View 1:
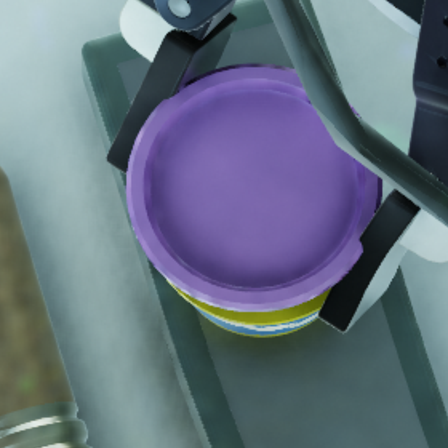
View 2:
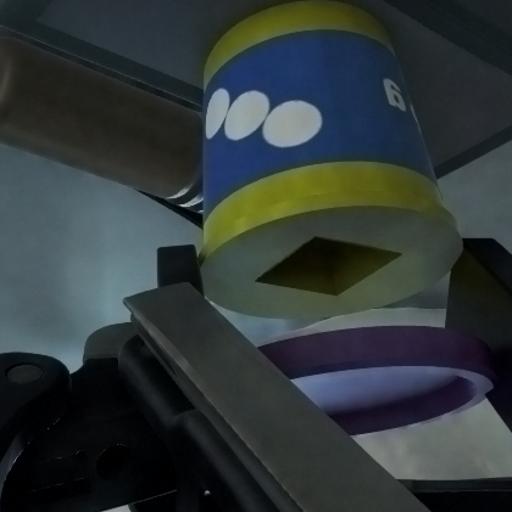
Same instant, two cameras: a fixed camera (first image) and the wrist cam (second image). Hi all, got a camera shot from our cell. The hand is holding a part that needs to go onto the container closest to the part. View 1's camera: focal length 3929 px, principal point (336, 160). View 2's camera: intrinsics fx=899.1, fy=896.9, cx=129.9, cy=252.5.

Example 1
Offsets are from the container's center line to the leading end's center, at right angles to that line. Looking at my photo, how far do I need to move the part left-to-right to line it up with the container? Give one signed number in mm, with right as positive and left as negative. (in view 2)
+1.1 mm
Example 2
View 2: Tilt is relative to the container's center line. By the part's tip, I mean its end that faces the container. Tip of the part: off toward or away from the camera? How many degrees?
Toward, 2°
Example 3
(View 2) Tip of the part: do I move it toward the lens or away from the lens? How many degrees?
Away from the lens, 2°
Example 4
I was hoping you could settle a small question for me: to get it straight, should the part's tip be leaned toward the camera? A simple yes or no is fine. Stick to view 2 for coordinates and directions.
No
